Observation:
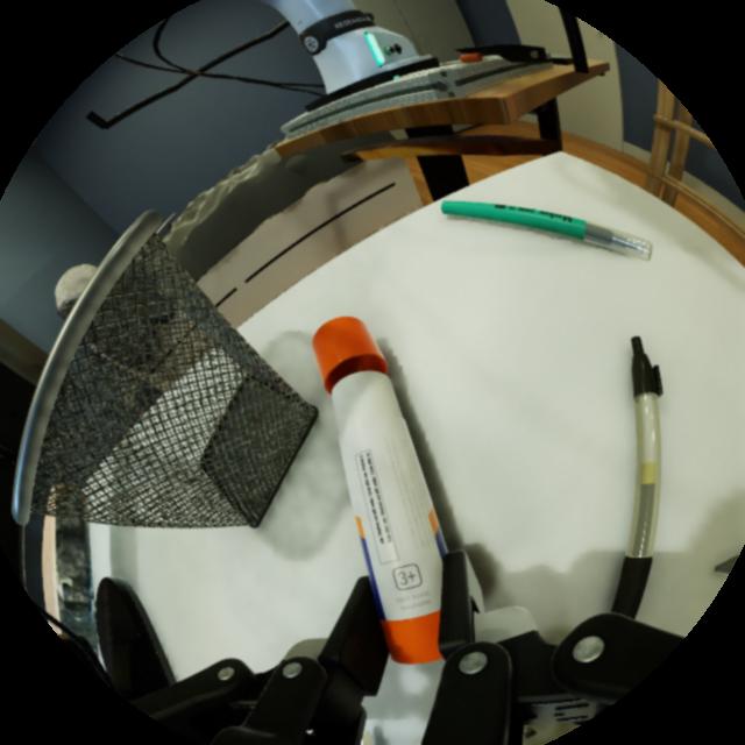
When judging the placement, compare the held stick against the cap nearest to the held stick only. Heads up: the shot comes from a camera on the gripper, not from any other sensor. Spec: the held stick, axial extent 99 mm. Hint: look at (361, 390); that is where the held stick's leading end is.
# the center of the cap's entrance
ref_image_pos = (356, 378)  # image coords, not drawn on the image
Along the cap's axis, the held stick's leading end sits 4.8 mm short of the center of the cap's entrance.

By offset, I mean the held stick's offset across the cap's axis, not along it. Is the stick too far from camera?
Yes
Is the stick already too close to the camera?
No
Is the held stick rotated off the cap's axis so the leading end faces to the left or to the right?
Right
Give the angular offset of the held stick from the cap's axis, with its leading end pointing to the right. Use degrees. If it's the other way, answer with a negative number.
7
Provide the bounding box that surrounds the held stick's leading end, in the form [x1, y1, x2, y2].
[331, 370, 390, 407]
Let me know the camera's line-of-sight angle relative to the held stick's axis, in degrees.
56°
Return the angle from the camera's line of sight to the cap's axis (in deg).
53°
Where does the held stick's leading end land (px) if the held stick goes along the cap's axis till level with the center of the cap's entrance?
(358, 381)
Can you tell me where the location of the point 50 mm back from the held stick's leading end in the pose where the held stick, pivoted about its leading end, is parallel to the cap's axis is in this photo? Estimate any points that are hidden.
(412, 505)
